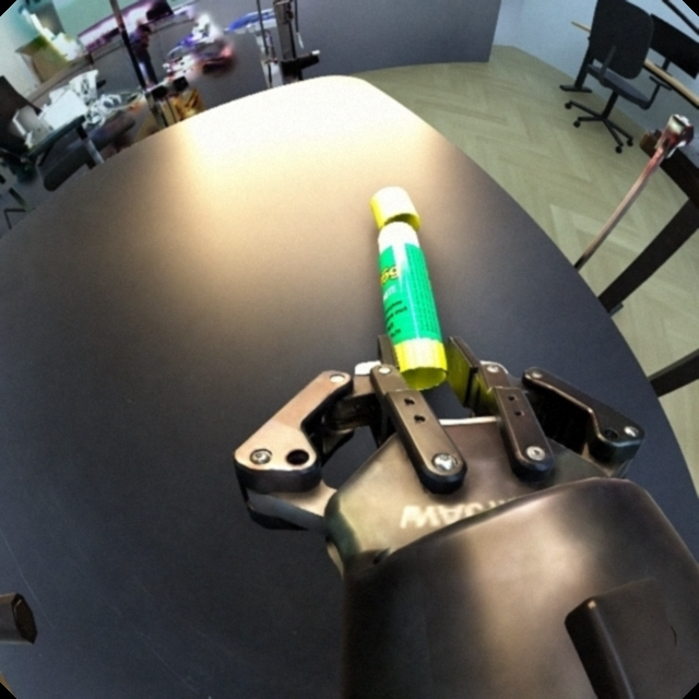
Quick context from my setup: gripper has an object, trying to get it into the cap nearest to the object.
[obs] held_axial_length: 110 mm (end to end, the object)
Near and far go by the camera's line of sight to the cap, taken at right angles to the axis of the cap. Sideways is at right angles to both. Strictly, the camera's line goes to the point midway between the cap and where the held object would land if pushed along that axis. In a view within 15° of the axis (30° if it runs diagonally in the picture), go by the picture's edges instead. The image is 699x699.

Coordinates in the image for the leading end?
(396, 234)
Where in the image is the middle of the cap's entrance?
(400, 227)
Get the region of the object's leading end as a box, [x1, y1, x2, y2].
[379, 221, 414, 247]
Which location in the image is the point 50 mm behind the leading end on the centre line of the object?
(406, 289)
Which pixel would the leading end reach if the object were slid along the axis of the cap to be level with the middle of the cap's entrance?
(394, 229)
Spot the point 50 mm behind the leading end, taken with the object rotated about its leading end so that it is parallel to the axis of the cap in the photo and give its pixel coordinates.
(418, 293)
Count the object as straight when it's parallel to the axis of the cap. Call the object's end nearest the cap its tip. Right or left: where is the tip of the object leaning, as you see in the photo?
right
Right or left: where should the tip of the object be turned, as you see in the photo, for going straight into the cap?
left
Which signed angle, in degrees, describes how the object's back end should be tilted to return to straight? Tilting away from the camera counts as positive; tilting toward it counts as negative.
+9°
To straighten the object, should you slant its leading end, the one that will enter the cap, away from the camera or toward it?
toward
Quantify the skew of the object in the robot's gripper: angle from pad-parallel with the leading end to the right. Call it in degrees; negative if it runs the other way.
-2
